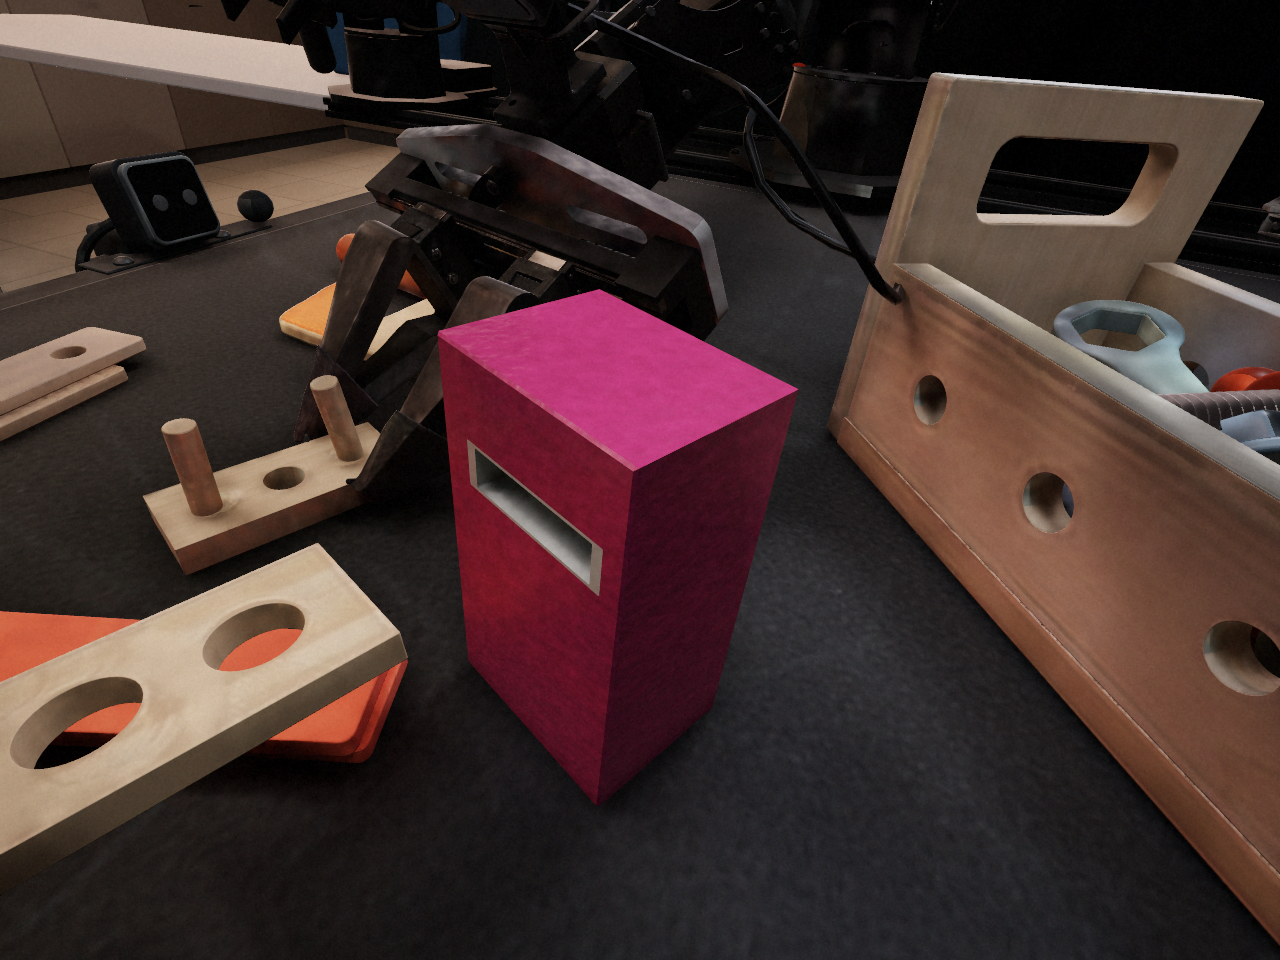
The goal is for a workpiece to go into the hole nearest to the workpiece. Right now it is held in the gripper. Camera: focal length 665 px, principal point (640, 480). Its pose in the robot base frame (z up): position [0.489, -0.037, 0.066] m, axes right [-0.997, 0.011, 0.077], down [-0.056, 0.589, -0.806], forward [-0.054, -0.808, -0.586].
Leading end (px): (360, 595)
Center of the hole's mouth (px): (529, 513)
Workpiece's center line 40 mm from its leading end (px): (28, 762)
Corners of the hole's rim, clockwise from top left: (474, 448), (592, 544), (589, 585), (477, 487)
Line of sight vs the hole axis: 63°
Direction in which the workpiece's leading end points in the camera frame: [0.73, -0.39, 0.56]
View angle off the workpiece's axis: 80°
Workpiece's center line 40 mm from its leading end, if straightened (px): (23, 759)
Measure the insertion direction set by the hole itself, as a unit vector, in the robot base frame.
[-0.72, -0.69, 0.00]
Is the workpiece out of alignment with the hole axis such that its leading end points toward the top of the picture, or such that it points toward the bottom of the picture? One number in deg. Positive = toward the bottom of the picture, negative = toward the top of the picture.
-1
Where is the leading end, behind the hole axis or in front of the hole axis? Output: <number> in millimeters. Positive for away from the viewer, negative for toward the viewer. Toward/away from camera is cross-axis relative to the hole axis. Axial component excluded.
+3.6
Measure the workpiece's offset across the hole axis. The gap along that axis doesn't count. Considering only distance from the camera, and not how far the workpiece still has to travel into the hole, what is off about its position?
It is too far from the camera
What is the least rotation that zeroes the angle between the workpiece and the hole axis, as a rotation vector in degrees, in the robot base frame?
[1, -2, 1]
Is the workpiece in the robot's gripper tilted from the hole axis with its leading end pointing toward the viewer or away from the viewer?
Toward
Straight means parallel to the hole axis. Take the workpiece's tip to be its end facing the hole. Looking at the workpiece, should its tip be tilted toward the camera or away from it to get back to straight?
away
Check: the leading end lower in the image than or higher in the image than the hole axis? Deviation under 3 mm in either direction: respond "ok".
ok
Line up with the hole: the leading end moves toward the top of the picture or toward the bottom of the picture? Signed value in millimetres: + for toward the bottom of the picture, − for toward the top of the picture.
-0.1
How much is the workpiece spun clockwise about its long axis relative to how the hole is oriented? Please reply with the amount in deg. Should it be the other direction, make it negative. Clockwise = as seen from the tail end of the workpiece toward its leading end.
-8
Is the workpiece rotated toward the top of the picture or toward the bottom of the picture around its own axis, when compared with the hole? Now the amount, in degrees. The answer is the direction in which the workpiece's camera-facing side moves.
Up, 8°
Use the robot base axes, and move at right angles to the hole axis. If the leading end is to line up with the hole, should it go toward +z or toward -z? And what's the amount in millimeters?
+z, 2.6 mm
